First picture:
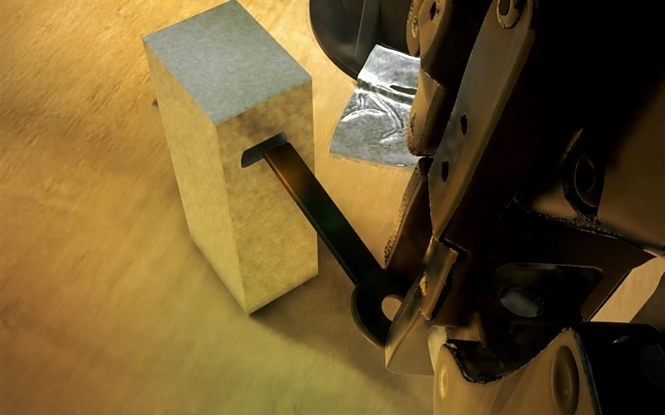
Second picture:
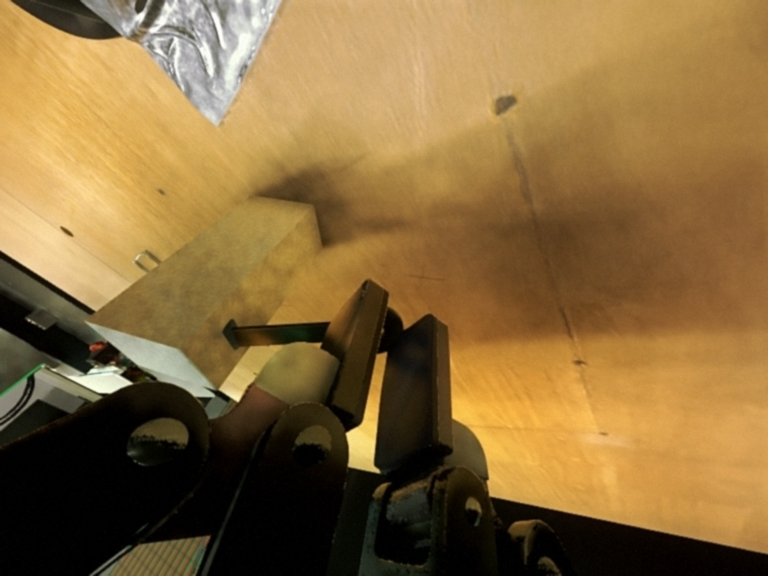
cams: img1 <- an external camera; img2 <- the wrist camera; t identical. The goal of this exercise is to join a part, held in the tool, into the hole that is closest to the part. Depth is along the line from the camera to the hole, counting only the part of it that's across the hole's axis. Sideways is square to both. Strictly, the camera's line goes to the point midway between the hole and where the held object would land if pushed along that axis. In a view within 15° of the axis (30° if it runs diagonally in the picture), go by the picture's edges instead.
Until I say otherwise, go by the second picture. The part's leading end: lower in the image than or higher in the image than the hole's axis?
lower
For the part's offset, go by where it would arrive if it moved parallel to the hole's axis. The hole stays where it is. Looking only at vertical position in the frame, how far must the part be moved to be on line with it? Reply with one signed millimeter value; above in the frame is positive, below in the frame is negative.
+0.6 mm
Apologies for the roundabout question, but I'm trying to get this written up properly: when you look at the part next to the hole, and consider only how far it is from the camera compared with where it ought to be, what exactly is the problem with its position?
It's too close to the camera
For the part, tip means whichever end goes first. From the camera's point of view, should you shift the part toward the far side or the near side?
The far side
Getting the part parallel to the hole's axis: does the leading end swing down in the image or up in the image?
up
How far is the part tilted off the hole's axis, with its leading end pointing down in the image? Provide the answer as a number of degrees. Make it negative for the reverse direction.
17
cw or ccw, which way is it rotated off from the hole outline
cw
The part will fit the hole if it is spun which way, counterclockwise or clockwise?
counterclockwise
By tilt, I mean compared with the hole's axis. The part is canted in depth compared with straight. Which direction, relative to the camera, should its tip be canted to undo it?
Away from the camera
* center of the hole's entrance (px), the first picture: (264, 149)
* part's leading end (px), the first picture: (275, 146)
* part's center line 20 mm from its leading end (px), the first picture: (326, 216)
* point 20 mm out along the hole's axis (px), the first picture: (313, 206)
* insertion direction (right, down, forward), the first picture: [-0.57, -0.65, 0.50]
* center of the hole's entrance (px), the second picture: (234, 335)
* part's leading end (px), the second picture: (234, 337)
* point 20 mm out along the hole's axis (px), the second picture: (287, 349)
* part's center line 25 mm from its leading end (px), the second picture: (310, 333)
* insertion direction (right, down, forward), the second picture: [-0.96, -0.20, 0.21]
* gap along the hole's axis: 2.0 mm
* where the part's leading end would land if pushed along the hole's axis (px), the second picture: (228, 336)
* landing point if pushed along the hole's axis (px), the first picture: (270, 141)
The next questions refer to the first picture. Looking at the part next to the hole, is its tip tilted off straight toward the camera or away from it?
Its tip is tilted off toward the camera.
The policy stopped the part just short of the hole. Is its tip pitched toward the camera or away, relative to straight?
Its tip is pitched toward the camera.
